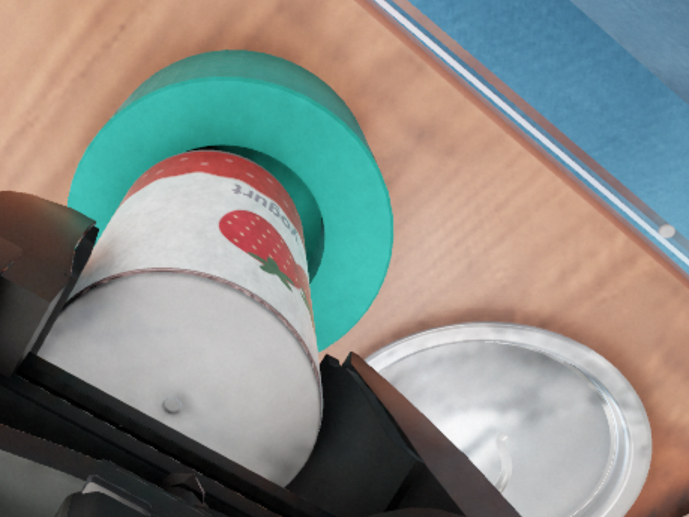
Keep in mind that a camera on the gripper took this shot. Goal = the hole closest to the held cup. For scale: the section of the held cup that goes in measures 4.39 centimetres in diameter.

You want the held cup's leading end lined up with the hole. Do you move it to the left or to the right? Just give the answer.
Right
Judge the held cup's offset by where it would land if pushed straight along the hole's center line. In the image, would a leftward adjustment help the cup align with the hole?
No
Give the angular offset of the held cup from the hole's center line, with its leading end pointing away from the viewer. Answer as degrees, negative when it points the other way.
0.9
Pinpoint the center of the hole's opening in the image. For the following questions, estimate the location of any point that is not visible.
x=224, y=238
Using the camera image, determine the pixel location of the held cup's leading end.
x=208, y=236
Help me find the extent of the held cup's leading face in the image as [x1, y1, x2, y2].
[119, 149, 302, 316]
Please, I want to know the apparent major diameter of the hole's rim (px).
198 px
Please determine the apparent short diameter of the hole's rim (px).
176 px
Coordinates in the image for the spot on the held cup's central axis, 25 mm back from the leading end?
x=197, y=289
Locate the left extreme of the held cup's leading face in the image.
x=119, y=219
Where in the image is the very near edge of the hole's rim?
x=241, y=146
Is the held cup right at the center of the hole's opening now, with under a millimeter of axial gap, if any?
Yes
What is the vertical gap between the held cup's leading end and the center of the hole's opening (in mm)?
0.5 mm
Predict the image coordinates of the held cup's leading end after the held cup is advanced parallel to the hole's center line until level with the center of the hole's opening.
x=209, y=235
